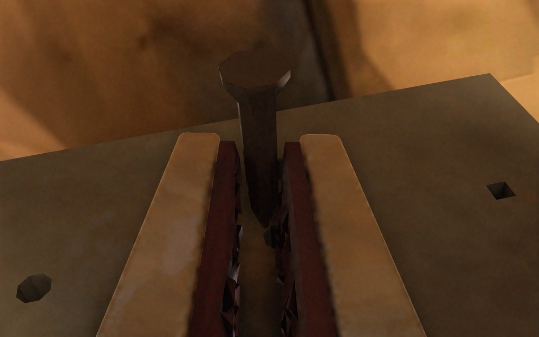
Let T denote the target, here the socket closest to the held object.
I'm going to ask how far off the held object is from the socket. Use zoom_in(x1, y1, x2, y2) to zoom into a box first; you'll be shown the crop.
zoom_in(150, 70, 380, 300)
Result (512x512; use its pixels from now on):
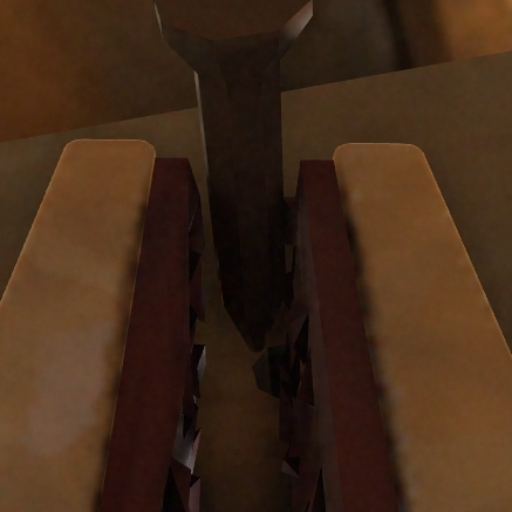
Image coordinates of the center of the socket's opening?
(289,370)
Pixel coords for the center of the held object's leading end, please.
(256,347)
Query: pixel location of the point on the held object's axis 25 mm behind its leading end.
(234,37)
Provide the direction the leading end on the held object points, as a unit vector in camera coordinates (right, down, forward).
[0.04, 0.73, 0.68]
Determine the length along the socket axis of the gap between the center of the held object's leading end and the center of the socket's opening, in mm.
3.6 mm
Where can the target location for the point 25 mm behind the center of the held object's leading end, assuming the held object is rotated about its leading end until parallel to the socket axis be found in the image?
(225,35)
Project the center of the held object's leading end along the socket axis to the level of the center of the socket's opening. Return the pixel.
(259,381)
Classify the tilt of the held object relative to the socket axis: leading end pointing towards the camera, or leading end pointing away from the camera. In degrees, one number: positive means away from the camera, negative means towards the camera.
0
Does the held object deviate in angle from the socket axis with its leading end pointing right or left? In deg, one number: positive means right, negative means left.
-1
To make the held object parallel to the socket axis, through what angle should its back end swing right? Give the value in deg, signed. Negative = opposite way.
-1
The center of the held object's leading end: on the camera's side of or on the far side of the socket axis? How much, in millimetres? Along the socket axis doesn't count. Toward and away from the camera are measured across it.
camera's side, 0.7 mm
